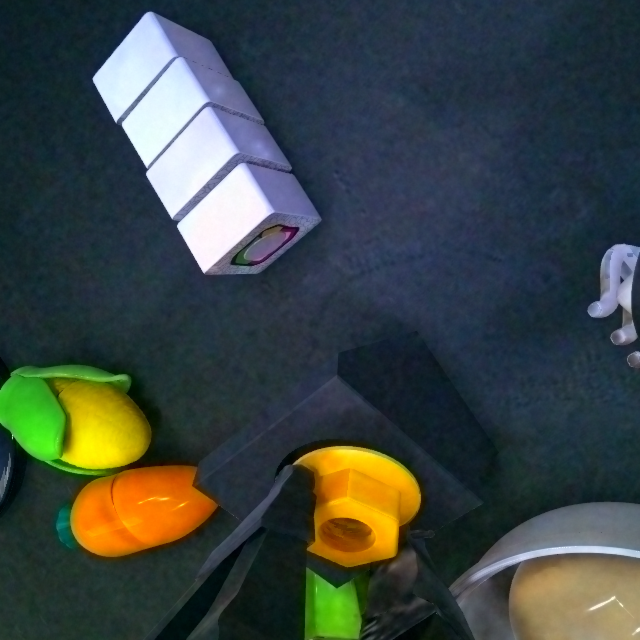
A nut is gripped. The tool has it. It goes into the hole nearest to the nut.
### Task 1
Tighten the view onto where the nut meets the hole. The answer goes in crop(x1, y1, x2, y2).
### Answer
crop(140, 270, 510, 640)
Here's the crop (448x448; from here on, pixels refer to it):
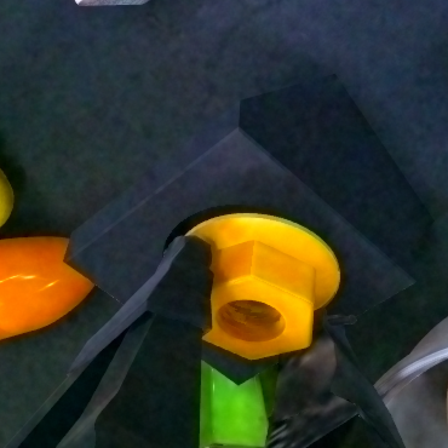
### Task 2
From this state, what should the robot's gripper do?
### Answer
Swing the nut's rear end 4.8° right and 6.4° to the near side, pivoting on its leading end. Move the nut 4.2 mm left and 15.6 mm to the far side. Then slide it straight in.
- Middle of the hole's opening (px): (237, 262)
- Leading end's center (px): (256, 269)
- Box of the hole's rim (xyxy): [162, 204, 313, 315]
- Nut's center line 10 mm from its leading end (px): (251, 310)
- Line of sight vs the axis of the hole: 45.4°
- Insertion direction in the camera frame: [0.05, -0.51, 0.86]
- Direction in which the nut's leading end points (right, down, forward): [0.13, -0.59, 0.79]
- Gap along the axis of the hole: 17.1 mm
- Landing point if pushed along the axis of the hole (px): (257, 213)
